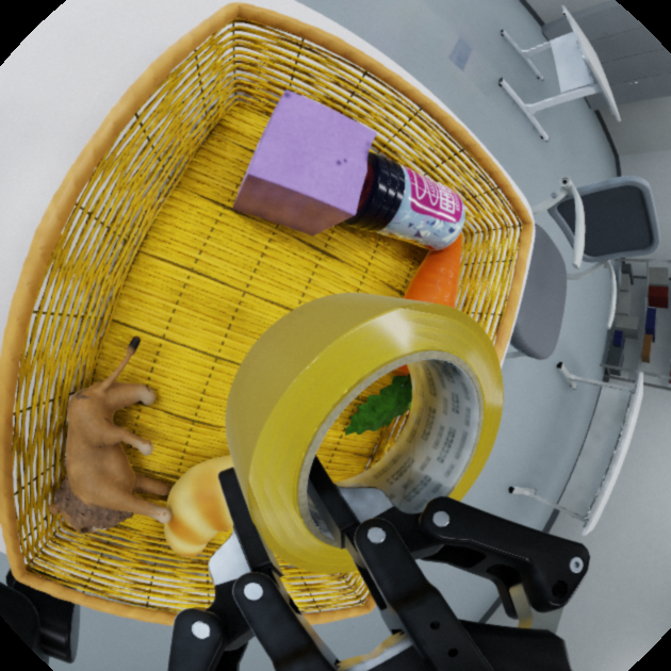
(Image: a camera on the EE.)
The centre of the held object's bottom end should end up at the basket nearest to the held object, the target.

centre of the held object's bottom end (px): (347, 414)
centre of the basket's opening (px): (313, 380)
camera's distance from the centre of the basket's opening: 14.1 cm
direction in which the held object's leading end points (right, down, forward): [-0.46, -0.20, 0.86]
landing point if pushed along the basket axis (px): (336, 407)
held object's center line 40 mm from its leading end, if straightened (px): (400, 449)
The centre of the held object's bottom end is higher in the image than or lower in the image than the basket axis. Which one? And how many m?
lower, 0.015 m
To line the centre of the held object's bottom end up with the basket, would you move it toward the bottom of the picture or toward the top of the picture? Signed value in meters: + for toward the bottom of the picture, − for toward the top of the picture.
-0.015
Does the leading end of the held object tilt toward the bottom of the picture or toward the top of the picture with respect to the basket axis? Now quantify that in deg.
up, 4.9 degrees
